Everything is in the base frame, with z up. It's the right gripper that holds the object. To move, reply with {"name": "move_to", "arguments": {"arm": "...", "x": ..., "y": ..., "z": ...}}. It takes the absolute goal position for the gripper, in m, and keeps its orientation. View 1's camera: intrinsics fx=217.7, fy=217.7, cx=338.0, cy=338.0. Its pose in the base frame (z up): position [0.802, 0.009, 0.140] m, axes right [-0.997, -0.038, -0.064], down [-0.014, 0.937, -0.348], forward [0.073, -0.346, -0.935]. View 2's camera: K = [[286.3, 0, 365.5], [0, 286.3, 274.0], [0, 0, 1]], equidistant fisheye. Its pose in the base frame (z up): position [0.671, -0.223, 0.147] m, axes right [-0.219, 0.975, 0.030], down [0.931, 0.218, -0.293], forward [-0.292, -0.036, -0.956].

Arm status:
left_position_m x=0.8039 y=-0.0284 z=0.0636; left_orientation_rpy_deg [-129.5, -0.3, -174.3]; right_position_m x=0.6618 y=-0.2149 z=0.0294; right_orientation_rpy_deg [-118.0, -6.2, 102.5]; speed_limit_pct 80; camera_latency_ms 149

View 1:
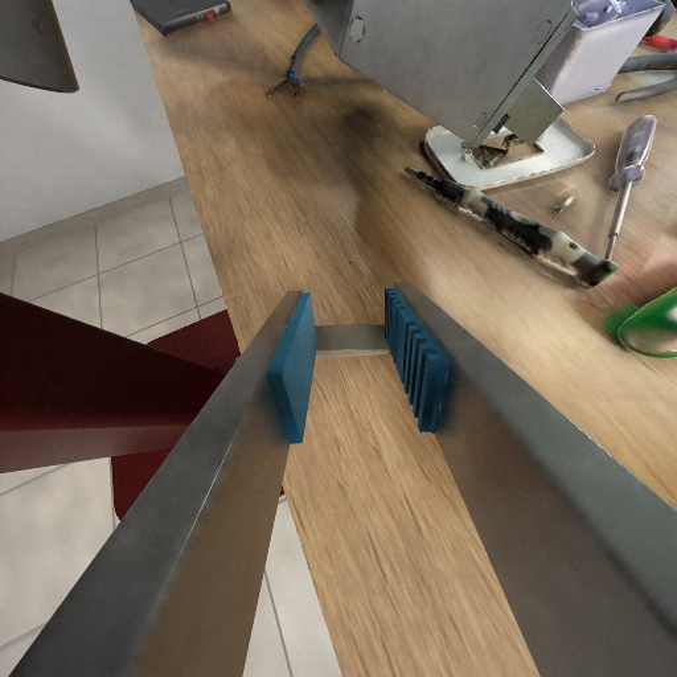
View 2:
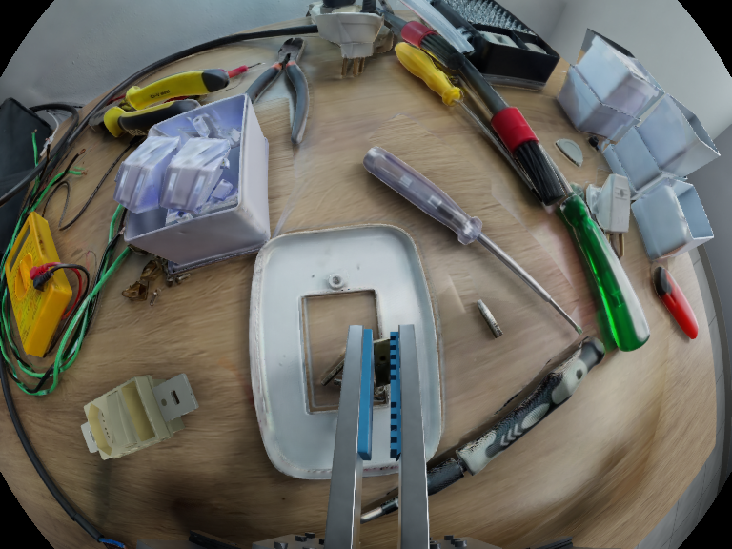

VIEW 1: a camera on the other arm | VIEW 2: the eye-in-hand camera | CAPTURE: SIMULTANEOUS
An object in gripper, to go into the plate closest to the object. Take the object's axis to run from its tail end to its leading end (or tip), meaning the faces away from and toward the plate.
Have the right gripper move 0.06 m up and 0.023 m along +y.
{"name": "move_to", "arguments": {"arm": "right", "x": 0.6618, "y": -0.1919, "z": 0.0894}}
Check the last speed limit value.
80%
